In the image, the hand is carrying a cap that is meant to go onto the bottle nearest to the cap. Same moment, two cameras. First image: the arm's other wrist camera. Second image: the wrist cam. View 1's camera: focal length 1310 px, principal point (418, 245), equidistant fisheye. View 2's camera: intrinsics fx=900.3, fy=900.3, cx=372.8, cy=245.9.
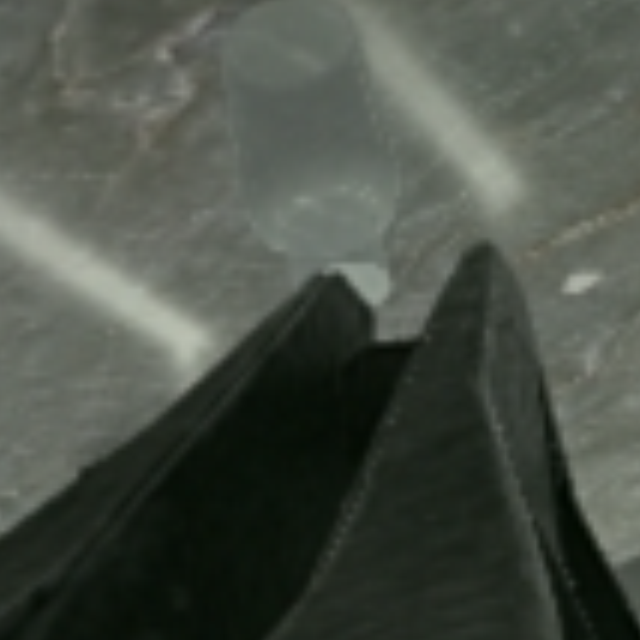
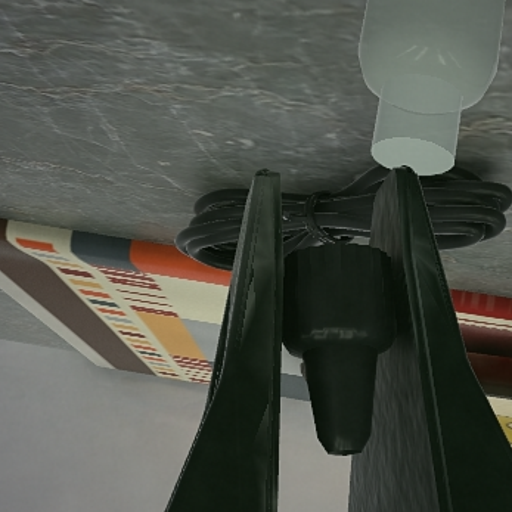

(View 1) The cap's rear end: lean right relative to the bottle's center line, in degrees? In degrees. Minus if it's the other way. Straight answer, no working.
-10
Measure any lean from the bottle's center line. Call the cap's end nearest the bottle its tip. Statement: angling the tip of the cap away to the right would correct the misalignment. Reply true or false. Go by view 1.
false
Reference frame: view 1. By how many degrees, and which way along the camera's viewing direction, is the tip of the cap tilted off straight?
7° toward the camera
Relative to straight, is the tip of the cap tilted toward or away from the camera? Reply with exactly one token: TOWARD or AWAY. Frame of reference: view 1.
TOWARD
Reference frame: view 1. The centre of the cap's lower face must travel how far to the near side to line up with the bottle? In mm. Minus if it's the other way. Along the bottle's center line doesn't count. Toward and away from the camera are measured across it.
-6.7
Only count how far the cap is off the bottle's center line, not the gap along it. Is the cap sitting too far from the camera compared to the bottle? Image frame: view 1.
No
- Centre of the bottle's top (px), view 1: (343, 292)
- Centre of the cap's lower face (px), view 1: (412, 364)
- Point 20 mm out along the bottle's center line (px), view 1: (375, 437)
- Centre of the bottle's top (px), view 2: (412, 157)
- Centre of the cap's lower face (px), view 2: (335, 262)
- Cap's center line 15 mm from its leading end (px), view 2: (340, 371)
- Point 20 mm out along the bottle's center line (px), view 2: (392, 294)
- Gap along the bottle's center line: 15.9 mm
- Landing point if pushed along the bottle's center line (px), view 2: (353, 158)
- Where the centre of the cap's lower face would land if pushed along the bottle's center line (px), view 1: (384, 249)
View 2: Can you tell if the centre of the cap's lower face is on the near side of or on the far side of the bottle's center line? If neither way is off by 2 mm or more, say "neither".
Far side
